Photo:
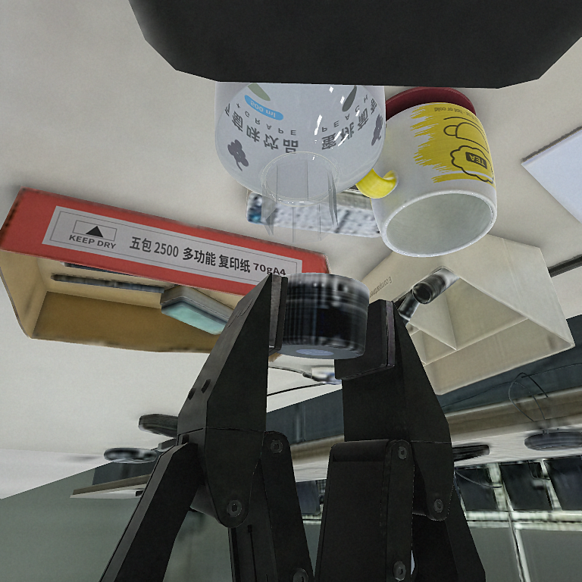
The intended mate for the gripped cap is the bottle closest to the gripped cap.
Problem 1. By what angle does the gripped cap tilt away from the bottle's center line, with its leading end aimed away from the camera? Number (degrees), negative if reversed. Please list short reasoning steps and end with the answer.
If it were straight, the gripped cap would be seen about 62° from end-on
It's seen about 73° from end-on
Its rear end leans 73 - 62 = 11° farther from the camera, so its leading end points closer to the camera
Answer: -11
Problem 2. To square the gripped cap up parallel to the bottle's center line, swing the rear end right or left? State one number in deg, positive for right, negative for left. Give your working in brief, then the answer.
Leading end at (318,288)
20 mm back along its center line: (314,351)
If it were straight, that would be at (320,348)
The difference has a component of 6.0 px left
At about 3.34 px/mm, that's 6.0 / 3.34 = 1.8 mm
Its rear end leans asin(1.8 / 20) = 5° that way, so its leading end points right
Answer: 5
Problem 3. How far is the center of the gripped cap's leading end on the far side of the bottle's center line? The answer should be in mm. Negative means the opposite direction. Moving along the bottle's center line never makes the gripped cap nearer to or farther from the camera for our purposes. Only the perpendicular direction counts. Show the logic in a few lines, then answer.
Leading end at (318,288), bottle at (299,223)
Gap along the axis ≈ 24.4 mm
Pushed straight on, it lands at (316,226)
Its miss has a component of 3.2 px farther from the camera
Scale that way ≈ 1.76 px/mm
Offset = 3.2 / 1.76 = 1.8 mm
Answer: 1.8
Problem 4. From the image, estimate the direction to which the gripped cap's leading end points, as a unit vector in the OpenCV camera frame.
[0.08, -0.96, 0.29]
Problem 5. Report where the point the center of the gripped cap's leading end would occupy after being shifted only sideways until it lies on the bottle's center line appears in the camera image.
(300,286)
